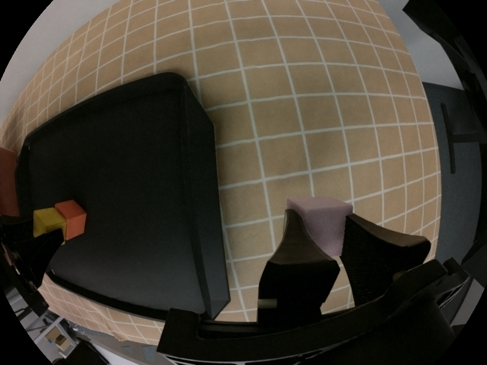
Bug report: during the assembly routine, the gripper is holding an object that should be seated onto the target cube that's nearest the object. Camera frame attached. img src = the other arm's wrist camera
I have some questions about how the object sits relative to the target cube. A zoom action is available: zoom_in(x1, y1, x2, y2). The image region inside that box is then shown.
zoom_in(20, 180, 120, 280)
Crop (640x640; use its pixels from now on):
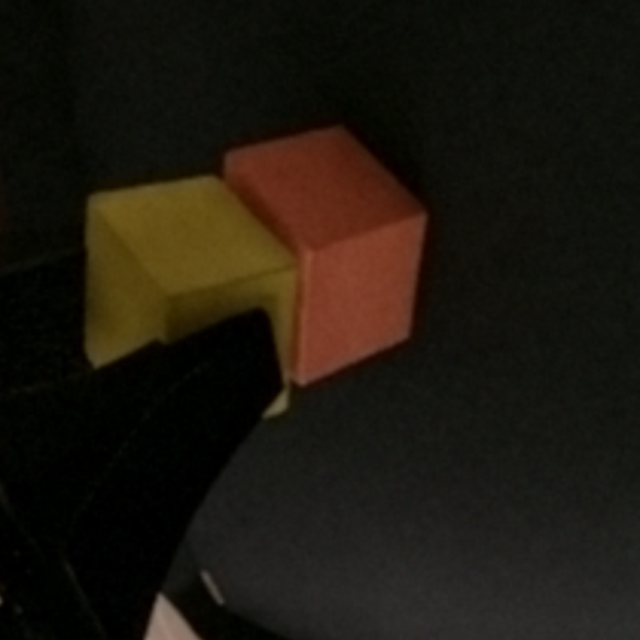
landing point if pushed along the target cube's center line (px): (258, 288)
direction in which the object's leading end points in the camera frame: [-0.04, -0.01, 1.00]
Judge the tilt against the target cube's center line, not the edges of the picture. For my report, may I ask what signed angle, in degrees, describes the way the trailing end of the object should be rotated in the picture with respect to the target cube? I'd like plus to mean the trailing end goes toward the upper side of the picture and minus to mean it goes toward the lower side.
-4°
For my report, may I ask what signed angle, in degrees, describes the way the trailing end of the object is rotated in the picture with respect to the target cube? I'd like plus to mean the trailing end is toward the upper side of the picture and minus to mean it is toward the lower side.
+4°
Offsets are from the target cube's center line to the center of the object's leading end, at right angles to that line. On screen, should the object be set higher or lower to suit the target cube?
higher
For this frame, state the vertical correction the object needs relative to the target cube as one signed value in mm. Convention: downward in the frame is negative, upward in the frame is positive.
+3.2 mm
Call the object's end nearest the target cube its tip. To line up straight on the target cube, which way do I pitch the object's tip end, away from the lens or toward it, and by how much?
Toward the lens, 4°
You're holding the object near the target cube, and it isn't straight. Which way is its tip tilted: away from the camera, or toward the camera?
away
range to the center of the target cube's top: 27.3 cm
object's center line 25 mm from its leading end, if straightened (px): (157, 326)
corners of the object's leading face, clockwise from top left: (216, 172), (302, 262), (289, 410), (203, 317)
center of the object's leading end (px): (249, 291)
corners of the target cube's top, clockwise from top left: (223, 151), (309, 249), (300, 388), (214, 289)
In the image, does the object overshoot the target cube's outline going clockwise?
No.
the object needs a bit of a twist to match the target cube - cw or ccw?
cw
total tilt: 6 degrees
